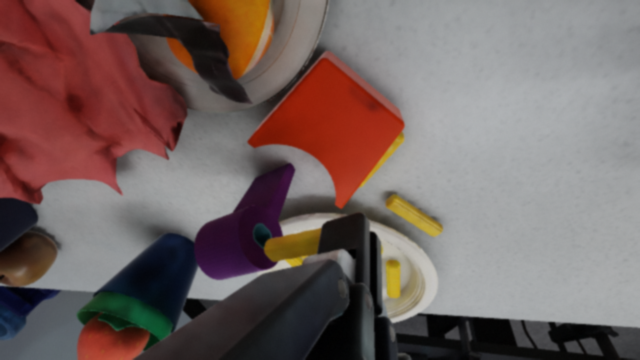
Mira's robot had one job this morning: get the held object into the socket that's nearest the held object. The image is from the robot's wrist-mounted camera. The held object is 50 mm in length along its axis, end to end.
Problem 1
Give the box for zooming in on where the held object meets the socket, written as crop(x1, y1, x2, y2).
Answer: crop(230, 170, 370, 310)
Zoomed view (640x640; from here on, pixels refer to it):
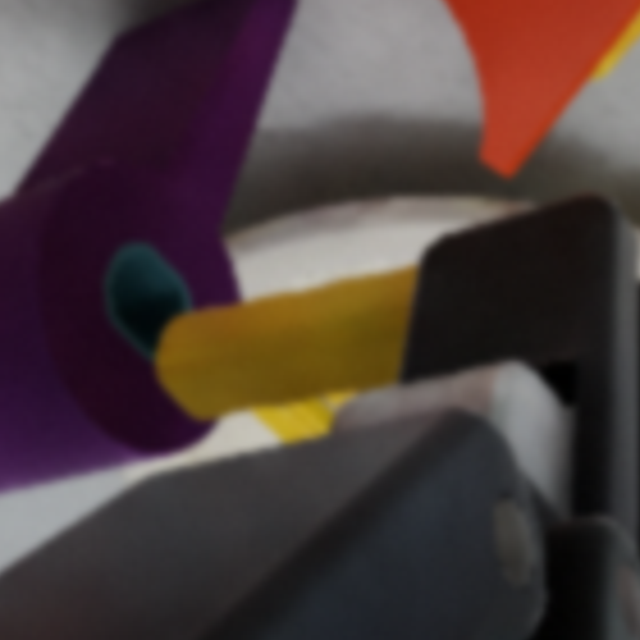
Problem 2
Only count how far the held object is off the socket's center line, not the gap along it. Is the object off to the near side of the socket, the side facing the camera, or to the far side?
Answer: near
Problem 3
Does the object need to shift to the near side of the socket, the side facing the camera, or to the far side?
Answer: far
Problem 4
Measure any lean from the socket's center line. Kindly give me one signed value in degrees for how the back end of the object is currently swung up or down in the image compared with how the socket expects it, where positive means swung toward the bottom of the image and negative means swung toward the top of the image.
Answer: +3°
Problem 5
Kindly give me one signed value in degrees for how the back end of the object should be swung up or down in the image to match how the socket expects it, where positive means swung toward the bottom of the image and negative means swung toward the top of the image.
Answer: -3°
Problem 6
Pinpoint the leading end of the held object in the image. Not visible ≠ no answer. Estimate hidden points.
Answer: [181, 369]
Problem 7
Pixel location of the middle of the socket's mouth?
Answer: [150, 302]
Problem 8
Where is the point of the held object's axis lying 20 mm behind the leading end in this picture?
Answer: [320, 341]
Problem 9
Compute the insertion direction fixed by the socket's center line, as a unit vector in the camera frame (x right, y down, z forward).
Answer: [-0.83, 0.31, 0.46]
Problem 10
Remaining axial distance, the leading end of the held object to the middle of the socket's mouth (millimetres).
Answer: 12.2 mm
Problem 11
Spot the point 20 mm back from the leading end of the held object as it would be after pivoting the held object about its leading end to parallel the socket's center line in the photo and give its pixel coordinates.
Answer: [315, 333]
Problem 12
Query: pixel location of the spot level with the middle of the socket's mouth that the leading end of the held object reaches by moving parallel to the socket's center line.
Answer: [106, 389]
